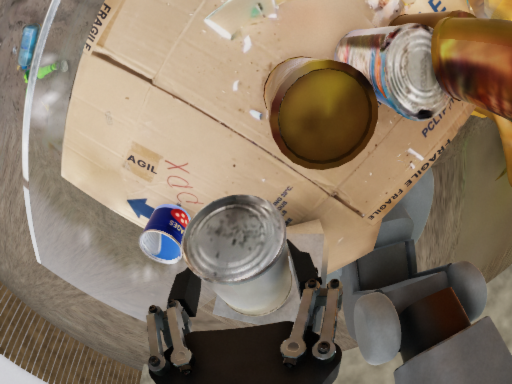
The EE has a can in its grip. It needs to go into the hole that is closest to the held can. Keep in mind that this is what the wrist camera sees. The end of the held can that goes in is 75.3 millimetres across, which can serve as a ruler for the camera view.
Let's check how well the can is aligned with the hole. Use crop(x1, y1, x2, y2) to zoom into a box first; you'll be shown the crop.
crop(130, 190, 320, 380)
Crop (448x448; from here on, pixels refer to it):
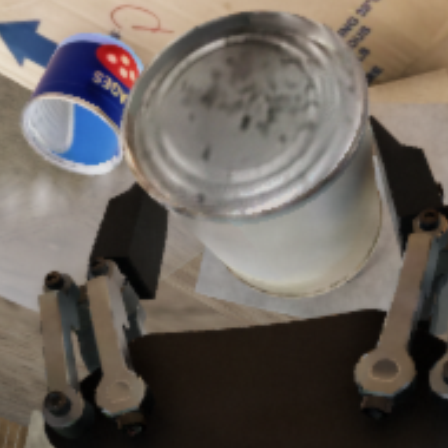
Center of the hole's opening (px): x=321, y=213
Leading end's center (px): x=296, y=218
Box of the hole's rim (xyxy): [250, 141, 398, 288]
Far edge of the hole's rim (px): x=261, y=181
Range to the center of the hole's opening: 26.8 cm
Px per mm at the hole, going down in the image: 2.0
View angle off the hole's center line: 23°
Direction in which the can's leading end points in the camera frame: [0.16, 0.68, 0.71]
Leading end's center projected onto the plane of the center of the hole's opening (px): x=319, y=229
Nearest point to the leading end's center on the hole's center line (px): x=298, y=200
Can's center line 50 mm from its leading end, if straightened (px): x=243, y=190
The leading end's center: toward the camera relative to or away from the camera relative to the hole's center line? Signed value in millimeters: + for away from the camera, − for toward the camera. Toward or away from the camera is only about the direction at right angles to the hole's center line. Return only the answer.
-3.5
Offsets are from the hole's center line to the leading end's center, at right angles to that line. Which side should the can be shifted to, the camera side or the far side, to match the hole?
The far side, 3.5 mm.
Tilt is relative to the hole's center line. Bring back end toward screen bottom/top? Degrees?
Toward screen bottom, 14°
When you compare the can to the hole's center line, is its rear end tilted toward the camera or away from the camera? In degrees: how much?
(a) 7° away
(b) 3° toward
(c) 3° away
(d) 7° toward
d
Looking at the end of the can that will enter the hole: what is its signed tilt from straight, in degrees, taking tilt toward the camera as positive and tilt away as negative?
-7°
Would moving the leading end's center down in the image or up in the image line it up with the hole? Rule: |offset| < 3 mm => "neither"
Up
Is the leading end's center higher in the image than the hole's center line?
No
